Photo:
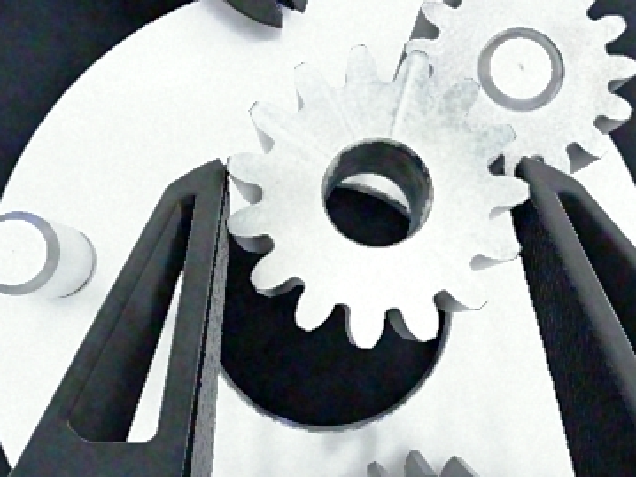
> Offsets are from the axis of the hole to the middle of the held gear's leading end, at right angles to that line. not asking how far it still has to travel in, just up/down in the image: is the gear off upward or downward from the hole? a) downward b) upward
b

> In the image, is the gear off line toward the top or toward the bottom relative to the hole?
Toward the top

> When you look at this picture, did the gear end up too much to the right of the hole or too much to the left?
right

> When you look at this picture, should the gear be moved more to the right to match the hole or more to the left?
left
